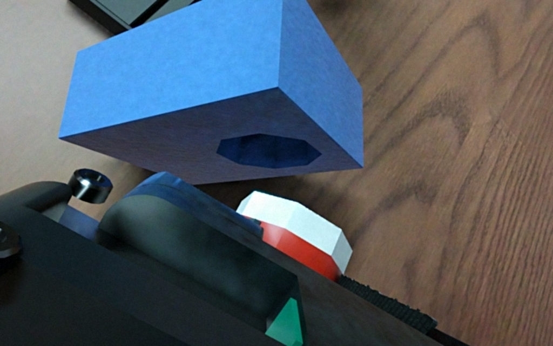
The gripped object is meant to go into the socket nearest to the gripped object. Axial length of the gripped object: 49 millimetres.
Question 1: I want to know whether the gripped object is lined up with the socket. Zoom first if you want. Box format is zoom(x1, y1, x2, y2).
zoom(180, 10, 480, 310)
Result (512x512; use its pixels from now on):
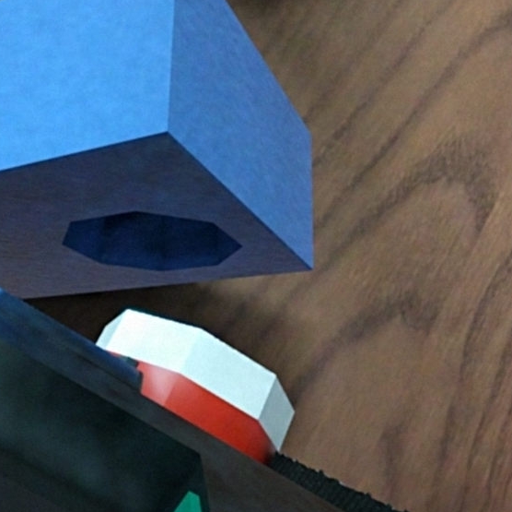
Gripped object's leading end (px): [197, 366]
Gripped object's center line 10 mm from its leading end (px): [177, 409]
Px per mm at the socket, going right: 4.1
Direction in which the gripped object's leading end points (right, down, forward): [0.43, -0.81, 0.39]

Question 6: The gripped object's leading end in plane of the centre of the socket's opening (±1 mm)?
No
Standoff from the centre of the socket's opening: 31 mm
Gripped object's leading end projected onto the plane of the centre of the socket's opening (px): [202, 229]

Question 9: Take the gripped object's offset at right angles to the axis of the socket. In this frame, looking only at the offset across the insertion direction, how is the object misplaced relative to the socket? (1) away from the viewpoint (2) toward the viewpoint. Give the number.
2

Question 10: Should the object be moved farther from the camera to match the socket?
Yes

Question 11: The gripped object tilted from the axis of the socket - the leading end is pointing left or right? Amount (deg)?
Right, 23.0°

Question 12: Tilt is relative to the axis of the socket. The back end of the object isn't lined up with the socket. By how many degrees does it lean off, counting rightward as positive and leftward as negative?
-23.0°

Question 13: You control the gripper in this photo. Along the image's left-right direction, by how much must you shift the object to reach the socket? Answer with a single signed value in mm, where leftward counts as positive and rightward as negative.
+12 mm

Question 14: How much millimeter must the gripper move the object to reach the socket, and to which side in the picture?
12 mm to the left

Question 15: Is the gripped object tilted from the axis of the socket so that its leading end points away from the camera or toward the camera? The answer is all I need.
Away

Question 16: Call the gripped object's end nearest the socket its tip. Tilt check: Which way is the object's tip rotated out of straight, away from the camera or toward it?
The tip is rotated 9.7° away from the camera.
